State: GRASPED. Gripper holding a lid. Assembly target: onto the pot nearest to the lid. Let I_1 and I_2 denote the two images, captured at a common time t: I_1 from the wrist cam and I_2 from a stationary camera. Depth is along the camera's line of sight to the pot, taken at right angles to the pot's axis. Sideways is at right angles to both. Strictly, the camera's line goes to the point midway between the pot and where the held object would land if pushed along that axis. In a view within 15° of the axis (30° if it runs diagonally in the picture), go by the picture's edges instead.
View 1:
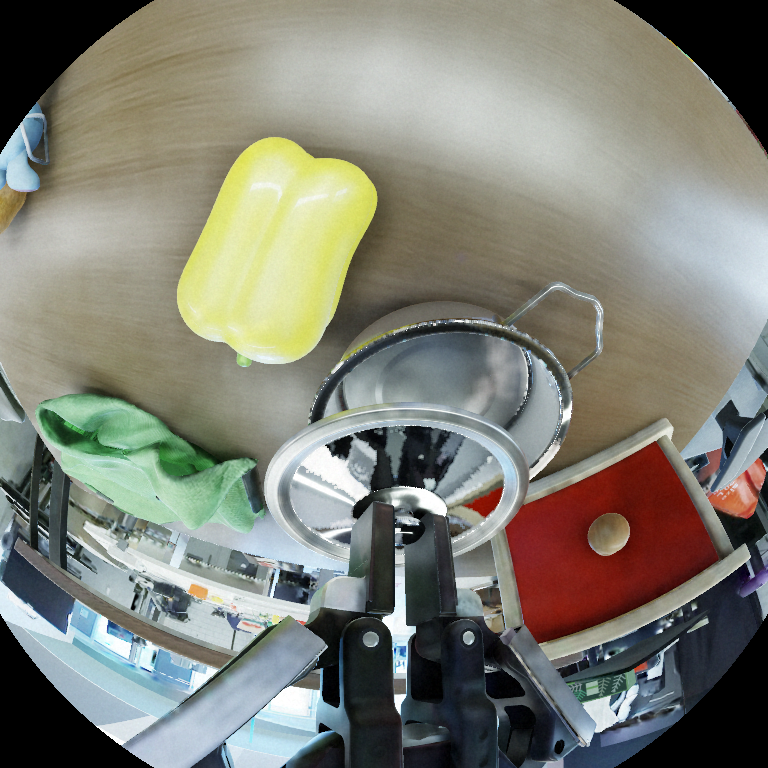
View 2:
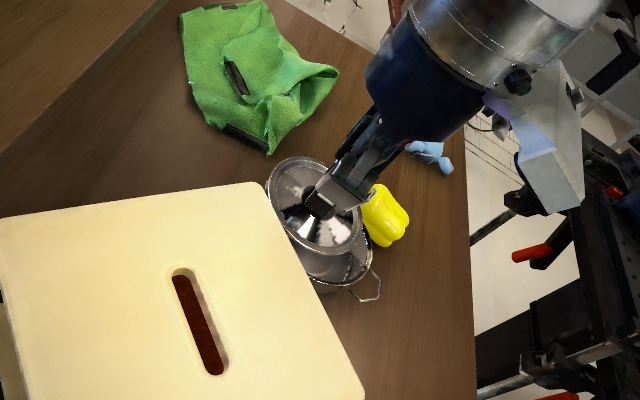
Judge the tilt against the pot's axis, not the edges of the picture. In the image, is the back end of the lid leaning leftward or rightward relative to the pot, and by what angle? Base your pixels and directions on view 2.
Rightward, 6°
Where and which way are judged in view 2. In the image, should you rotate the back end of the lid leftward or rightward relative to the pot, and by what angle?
Leftward, 6°
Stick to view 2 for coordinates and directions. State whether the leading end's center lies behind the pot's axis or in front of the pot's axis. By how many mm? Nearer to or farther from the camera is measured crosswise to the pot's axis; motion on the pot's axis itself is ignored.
behind, 4.9 mm
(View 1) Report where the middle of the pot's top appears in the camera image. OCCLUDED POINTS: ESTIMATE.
[445, 446]
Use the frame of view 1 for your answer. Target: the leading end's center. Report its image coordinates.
[398, 506]
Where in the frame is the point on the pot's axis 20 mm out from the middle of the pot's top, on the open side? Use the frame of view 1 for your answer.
[452, 492]
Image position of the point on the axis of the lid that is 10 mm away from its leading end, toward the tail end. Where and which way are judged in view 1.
[399, 529]
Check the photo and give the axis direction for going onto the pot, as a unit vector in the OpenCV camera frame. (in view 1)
[0.03, -0.61, 0.80]
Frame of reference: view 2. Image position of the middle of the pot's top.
[325, 234]
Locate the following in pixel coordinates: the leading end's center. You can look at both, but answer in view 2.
[316, 205]
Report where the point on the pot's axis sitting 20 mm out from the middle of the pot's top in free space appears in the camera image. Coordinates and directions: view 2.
[336, 223]
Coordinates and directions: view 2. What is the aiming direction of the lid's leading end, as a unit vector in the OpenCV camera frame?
[-0.54, 0.48, 0.69]
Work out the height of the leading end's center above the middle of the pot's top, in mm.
15.0 mm
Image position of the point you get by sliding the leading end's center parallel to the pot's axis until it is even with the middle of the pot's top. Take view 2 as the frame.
[308, 214]
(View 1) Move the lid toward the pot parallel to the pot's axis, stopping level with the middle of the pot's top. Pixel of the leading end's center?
[398, 474]
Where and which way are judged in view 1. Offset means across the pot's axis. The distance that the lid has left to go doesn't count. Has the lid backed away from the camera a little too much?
Yes
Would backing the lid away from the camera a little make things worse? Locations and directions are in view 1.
Yes
